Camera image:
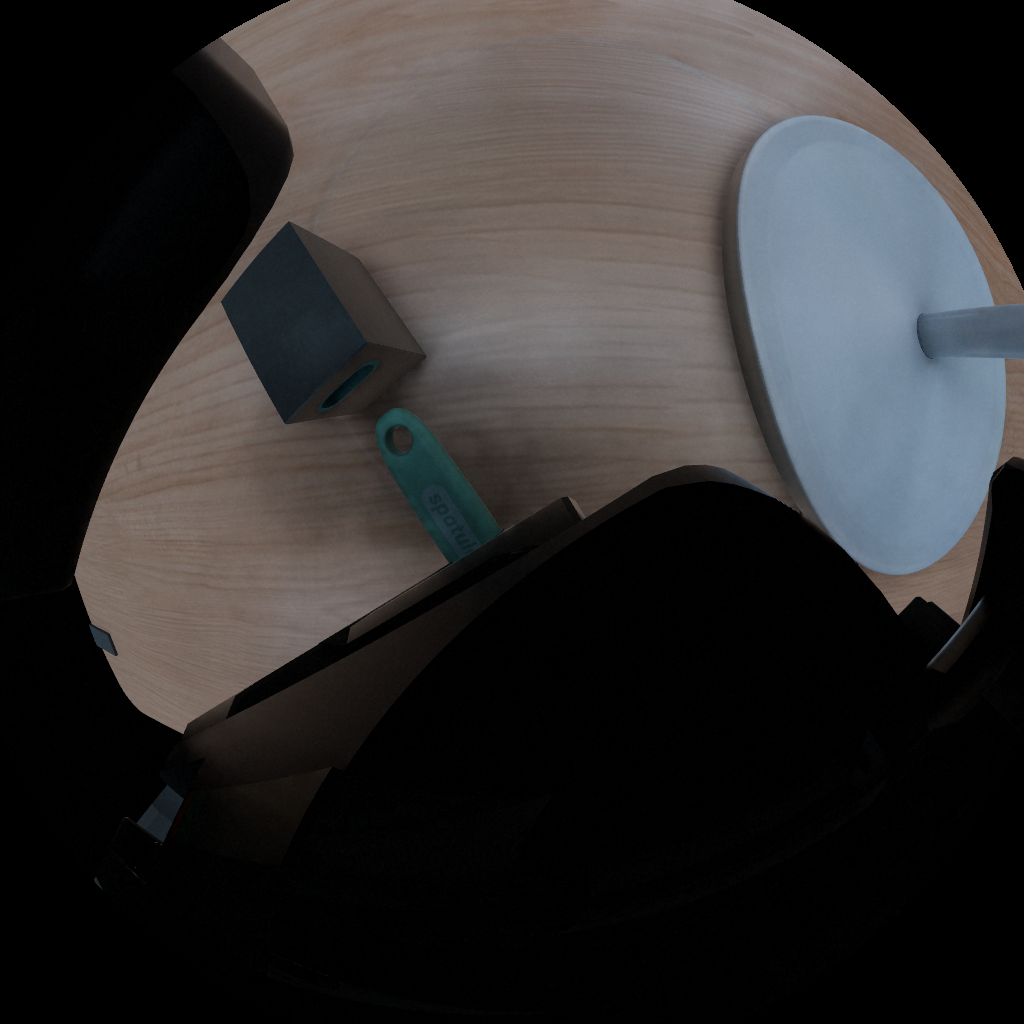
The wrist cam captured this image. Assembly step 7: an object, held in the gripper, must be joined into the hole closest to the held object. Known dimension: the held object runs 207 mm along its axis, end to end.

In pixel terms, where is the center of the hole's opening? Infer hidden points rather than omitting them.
(347, 386)
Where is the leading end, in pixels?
(385, 413)
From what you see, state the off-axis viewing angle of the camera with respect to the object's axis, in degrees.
78
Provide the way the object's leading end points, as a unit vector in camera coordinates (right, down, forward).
[-0.54, -0.82, -0.18]
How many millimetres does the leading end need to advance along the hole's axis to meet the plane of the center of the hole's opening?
10.7 mm
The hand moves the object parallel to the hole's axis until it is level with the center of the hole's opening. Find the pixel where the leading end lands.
(364, 381)
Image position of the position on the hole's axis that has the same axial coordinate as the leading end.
(368, 420)
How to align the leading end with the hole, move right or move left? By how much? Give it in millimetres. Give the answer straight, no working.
4.5 mm left
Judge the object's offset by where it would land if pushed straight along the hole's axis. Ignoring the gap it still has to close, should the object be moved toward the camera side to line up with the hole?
Yes
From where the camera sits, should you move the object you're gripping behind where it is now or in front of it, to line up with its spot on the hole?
In front
